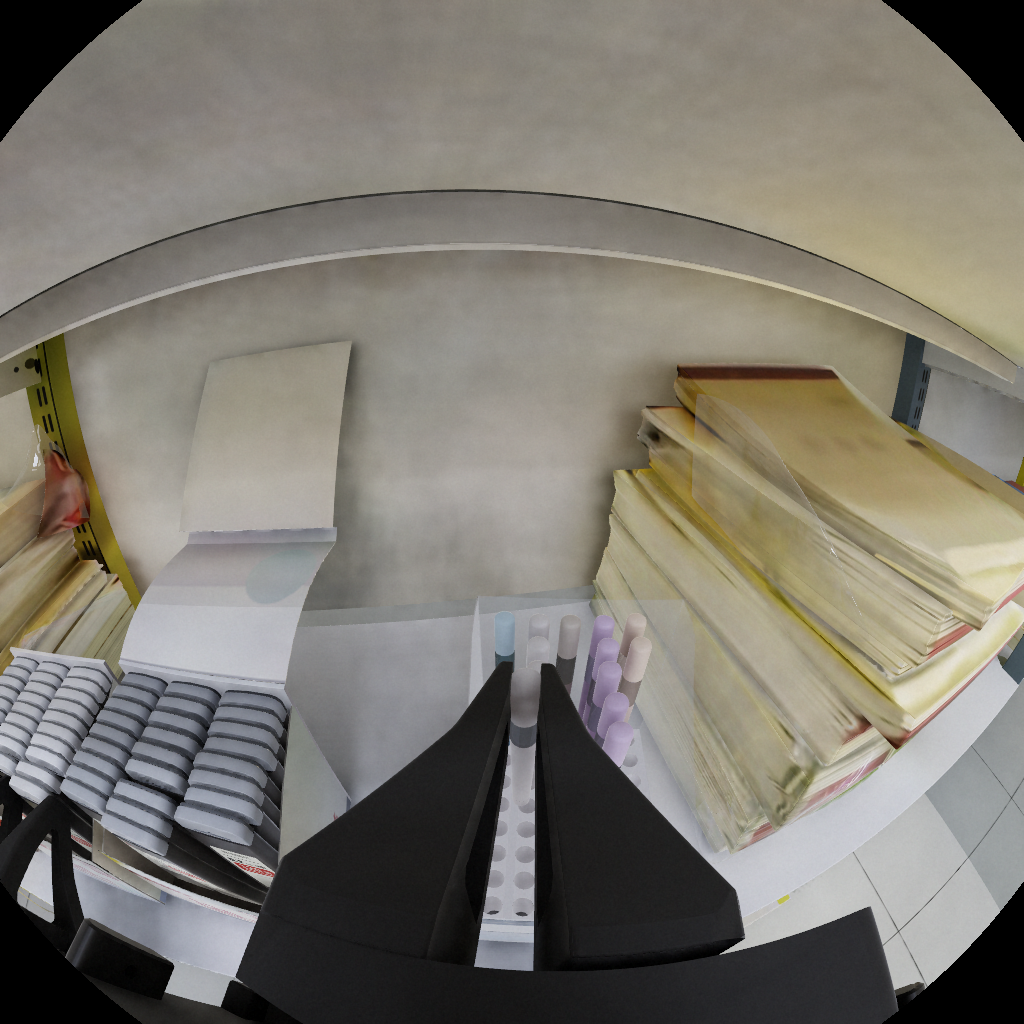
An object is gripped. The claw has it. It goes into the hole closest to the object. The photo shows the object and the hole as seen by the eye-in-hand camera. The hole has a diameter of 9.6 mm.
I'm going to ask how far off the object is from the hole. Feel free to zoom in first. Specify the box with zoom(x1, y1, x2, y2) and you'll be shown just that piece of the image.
zoom(460, 740, 560, 840)
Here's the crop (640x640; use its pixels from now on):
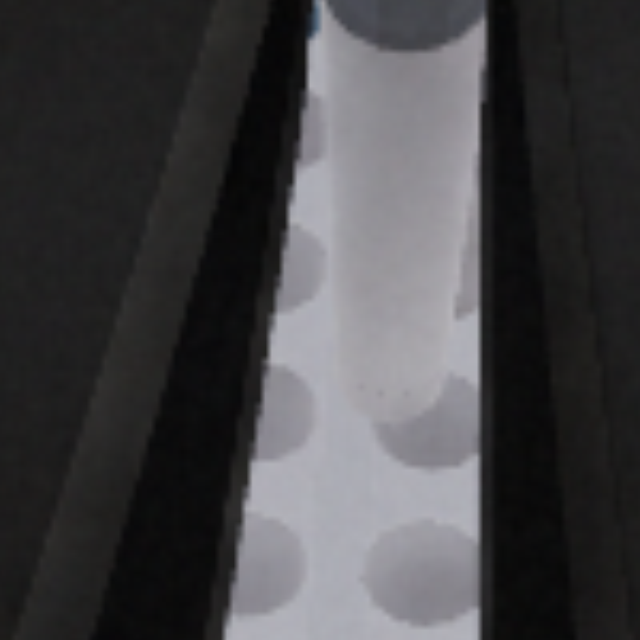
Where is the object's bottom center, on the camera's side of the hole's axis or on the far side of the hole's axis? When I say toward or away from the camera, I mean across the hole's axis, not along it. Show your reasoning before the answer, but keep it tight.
Bottom at (390, 376), hole at (432, 417)
Gap along the axis ≈ 2.0 mm
Pushed straight in, it lands at (389, 386)
Its miss has a component of 28.9 px away from the camera
Scale that way ≈ 10.87 px/mm
Offset = 28.9 / 10.87 = 2.7 mm
Answer: far side
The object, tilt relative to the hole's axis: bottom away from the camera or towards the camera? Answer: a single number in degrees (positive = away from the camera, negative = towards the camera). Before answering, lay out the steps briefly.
If it were straight, the object would be seen about 24° from end-on
It's seen about 12° from end-on
Its top leans 24 - 12 = 12° towards the camera, so its bottom points away from the camera
Answer: 12
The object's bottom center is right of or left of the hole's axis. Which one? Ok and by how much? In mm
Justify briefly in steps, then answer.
Bottom at (390, 376), hole at (432, 417)
Gap along the axis ≈ 2.0 mm
Pushed straight in, it lands at (389, 386)
Its miss has a component of 44.8 px left
Scale that way ≈ 12.81 px/mm
Offset = 44.8 / 12.81 = 3.5 mm
Answer: 3.5 mm left
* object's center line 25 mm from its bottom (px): (393, 307)
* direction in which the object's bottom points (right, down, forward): [0.01, 0.76, 0.65]
